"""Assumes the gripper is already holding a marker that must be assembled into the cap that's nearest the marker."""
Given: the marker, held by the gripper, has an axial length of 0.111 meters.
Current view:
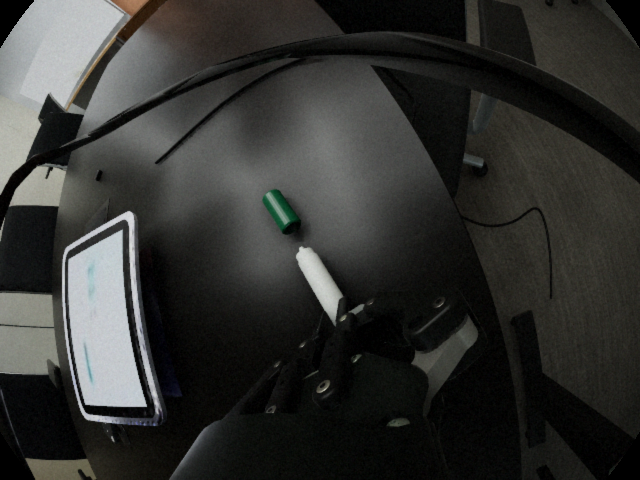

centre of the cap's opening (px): (292, 228)
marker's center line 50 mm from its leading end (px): (331, 298)
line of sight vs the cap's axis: 62.8°
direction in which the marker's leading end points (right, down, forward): [-0.48, -0.74, 0.48]
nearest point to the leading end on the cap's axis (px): (303, 244)
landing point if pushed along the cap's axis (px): (289, 230)

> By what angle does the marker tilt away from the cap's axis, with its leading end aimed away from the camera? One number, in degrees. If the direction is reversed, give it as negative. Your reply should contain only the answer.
7.0

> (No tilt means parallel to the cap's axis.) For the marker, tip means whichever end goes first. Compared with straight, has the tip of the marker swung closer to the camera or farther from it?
farther

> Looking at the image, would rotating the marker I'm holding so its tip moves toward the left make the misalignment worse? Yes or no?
No
